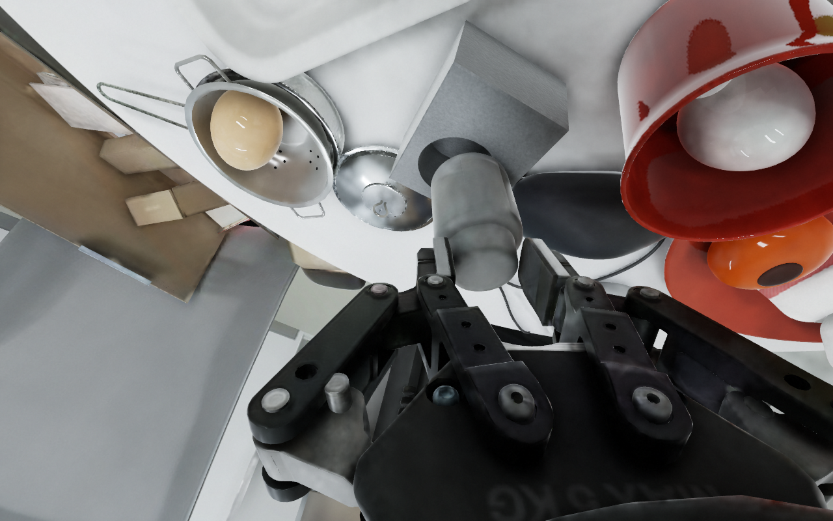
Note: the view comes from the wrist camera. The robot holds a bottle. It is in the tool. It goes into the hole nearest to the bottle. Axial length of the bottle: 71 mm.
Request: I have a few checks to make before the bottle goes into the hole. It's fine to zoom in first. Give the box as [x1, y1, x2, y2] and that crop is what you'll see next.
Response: [340, 130, 560, 350]
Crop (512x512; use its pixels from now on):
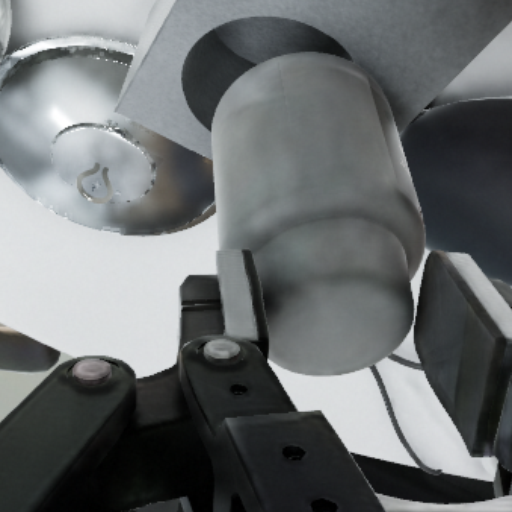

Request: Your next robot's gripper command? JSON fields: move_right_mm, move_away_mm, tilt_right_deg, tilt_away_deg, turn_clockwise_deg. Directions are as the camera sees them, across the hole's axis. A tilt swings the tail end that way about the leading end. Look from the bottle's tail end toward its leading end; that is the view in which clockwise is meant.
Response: {"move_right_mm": -8.8, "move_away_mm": -4.6, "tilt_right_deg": -11, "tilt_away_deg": 12, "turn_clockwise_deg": 0}

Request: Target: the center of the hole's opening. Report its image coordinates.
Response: (269, 89)

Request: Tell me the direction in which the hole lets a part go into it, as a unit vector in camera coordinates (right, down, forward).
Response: [0.20, -0.80, 0.57]

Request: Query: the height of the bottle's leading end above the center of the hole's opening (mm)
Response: 5.8 mm

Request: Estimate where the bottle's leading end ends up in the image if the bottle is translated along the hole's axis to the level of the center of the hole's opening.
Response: (301, 109)

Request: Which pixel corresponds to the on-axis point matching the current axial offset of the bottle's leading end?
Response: (266, 105)

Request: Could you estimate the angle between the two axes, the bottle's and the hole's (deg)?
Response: 16°
